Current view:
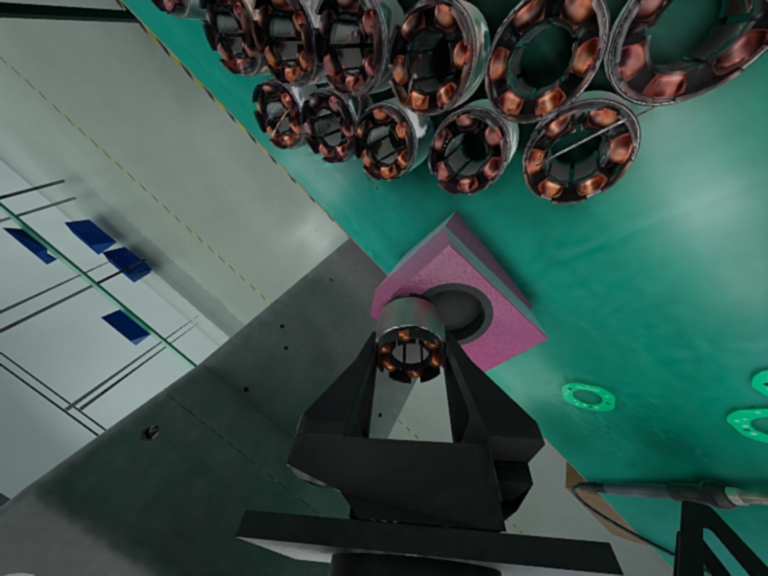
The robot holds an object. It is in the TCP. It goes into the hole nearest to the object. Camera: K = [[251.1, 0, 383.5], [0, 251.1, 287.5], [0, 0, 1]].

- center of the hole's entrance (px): [450, 317]
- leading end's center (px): [410, 316]
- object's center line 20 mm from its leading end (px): [410, 336]
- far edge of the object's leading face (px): [413, 336]
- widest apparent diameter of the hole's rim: 68 px
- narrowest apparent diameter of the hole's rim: 51 px
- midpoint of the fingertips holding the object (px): [409, 336]
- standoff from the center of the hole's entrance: 7 mm
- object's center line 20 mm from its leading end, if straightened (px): [409, 335]
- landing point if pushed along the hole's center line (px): [410, 310]
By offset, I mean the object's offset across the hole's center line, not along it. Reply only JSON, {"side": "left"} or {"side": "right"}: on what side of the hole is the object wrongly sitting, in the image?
{"side": "left"}
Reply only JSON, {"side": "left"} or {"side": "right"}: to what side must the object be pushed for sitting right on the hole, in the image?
{"side": "right"}
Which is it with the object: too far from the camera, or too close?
Too close to the camera, 9 mm.
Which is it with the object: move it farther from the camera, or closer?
Move it farther from the camera, 9 mm.
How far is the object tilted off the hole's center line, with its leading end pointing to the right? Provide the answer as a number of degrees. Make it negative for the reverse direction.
-0.7
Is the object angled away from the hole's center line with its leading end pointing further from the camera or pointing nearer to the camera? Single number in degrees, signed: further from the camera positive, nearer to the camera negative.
-1.2
